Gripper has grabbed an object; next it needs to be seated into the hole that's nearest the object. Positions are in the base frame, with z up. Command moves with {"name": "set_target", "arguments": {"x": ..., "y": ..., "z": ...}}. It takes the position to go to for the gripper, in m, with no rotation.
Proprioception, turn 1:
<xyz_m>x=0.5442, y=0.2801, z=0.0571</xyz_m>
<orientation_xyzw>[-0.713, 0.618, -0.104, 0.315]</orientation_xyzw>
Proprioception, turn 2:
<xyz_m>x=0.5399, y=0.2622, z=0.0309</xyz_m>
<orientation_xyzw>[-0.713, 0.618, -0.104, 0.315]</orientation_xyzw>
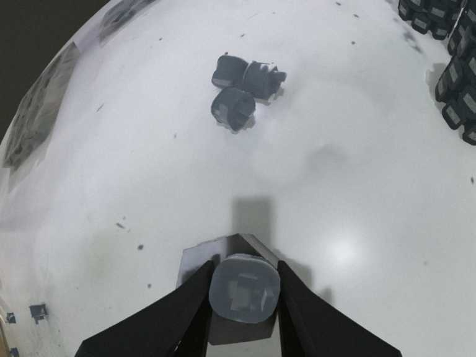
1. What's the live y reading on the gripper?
0.2622 m
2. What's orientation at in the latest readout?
[-0.713, 0.618, -0.104, 0.315]
